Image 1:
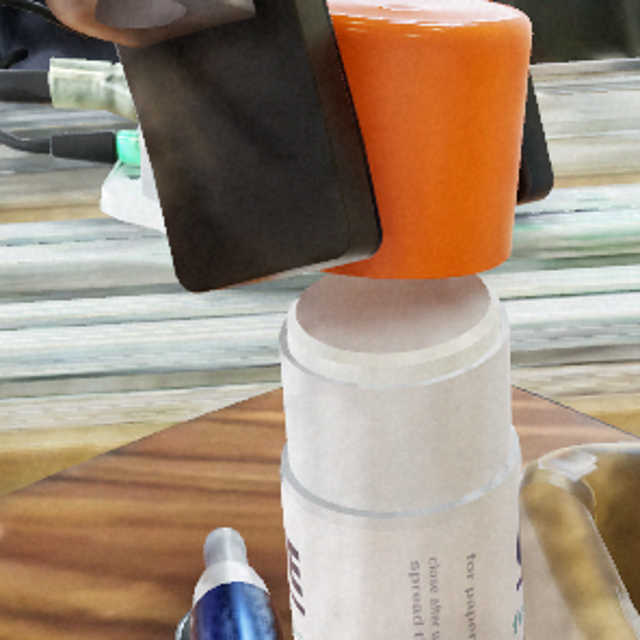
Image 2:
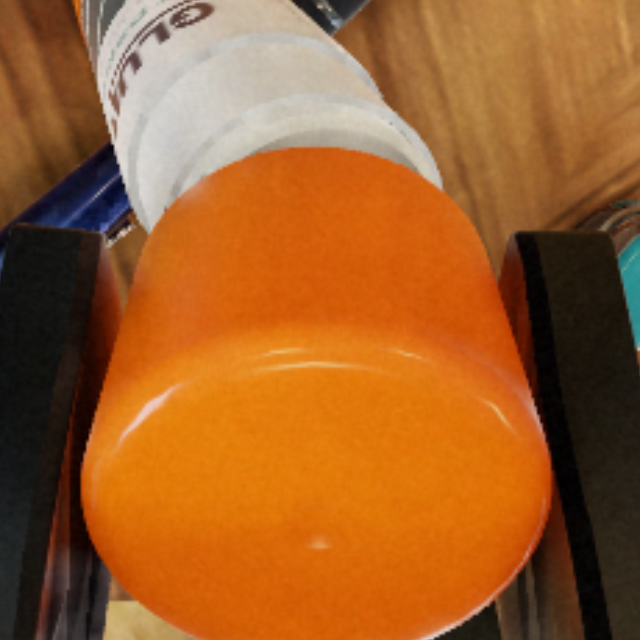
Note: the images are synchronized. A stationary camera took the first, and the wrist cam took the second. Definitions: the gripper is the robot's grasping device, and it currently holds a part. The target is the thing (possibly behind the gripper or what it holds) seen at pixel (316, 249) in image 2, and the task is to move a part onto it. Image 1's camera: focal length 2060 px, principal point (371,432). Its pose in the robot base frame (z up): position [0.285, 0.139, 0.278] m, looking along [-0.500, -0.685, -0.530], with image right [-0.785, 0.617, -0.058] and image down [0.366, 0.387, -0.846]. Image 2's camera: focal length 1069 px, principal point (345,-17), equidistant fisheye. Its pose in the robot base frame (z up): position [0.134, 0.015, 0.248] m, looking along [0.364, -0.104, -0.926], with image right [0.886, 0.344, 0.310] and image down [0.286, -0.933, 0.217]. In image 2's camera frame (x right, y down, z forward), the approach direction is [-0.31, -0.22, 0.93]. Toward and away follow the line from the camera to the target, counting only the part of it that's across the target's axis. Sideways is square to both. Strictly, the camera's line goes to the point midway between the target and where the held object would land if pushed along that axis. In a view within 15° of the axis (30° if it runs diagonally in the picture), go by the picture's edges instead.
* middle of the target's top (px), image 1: (392,301)
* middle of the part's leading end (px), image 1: (381,246)
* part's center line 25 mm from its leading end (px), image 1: (396,7)
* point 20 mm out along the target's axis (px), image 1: (382,127)
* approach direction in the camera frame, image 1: [0.06, 0.85, 0.53]
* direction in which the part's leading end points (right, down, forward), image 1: [-0.06, 0.94, 0.33]
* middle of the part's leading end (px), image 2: (314,306)
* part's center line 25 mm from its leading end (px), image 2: (329,526)
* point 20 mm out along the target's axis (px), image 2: (404,381)
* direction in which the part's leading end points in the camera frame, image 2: [-0.06, -0.24, 0.97]
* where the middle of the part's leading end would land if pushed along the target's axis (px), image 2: (295,275)
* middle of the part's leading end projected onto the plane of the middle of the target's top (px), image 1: (383,290)
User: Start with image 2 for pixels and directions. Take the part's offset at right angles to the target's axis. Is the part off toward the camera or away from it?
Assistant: away
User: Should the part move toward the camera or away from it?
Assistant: toward
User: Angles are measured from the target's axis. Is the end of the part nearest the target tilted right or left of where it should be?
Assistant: right
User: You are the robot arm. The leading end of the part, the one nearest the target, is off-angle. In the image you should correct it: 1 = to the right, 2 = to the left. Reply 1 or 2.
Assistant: 2
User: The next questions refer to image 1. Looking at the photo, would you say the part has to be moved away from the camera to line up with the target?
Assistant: No
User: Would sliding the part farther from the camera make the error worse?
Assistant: Yes
